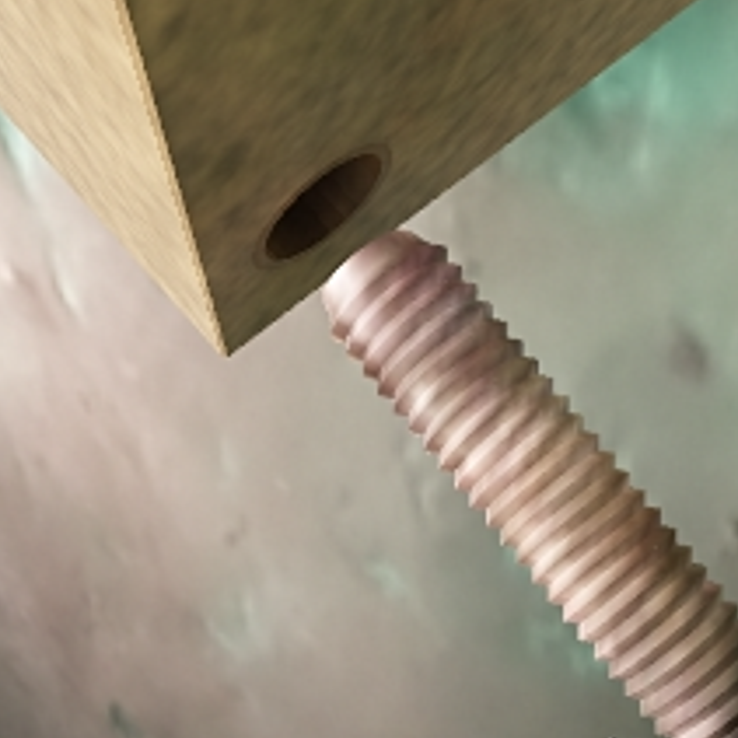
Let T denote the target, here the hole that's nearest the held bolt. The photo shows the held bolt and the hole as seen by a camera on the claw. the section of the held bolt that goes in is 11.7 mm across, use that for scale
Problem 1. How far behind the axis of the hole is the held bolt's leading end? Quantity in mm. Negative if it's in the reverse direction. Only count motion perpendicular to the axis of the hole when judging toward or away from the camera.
-3

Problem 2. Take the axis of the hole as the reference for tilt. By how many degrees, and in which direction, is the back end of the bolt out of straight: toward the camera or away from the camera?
2°, toward the camera

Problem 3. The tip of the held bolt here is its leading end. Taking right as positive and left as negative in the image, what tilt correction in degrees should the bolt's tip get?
-2°

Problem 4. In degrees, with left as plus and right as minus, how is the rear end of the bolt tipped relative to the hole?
+2°

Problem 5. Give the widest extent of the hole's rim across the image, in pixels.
152 px

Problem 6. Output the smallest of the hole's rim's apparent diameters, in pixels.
49 px

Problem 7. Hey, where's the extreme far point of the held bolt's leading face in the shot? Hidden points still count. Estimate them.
[379, 279]

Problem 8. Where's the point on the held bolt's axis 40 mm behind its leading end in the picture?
[682, 650]

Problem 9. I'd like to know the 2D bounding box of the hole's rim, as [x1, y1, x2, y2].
[264, 153, 381, 260]

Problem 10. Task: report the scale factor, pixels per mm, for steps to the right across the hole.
12.0

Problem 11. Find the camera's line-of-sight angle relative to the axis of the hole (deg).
72°

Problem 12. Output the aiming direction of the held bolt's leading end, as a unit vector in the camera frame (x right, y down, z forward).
[-0.63, -0.77, 0.01]

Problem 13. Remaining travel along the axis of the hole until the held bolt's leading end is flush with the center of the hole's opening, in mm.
7 mm

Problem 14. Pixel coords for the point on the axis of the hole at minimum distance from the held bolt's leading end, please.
[378, 269]

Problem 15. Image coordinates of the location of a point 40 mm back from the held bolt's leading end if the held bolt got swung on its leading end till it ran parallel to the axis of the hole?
[697, 635]

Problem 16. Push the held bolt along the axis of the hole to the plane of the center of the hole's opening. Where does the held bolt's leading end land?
[310, 203]
